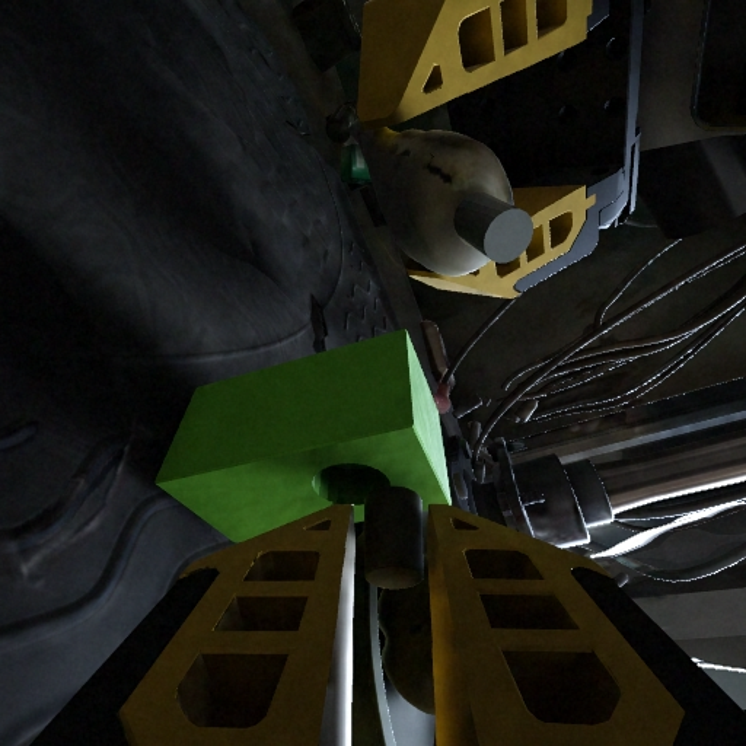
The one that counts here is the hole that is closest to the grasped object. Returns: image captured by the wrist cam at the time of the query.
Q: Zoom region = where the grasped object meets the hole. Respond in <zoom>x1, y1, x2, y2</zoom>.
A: <zoom>280, 410, 560, 690</zoom>
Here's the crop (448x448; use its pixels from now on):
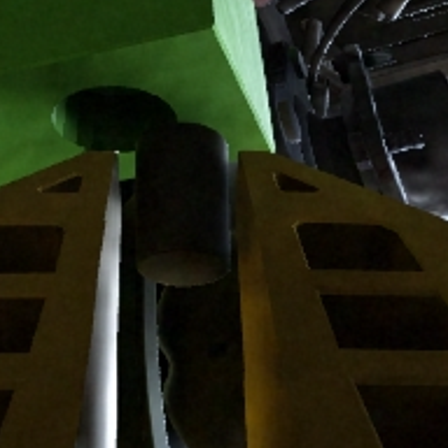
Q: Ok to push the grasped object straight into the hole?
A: Not yet. Move the grasped object 10 mm left. Then guide it straight in.
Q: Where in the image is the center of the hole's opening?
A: (114, 121)
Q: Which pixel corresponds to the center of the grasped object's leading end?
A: (181, 145)
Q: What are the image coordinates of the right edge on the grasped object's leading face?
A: (227, 146)
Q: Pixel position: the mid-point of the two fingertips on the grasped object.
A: (177, 171)
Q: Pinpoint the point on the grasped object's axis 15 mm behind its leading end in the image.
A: (182, 246)
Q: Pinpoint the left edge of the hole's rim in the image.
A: (51, 120)
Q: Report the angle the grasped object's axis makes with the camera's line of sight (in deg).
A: 59.7 degrees
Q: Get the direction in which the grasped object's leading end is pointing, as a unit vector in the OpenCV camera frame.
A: [0.02, -0.68, 0.74]
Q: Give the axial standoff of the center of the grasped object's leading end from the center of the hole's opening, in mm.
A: 3 mm
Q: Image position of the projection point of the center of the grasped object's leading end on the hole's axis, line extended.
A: (113, 139)
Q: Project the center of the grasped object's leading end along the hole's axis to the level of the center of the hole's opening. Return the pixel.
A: (180, 127)
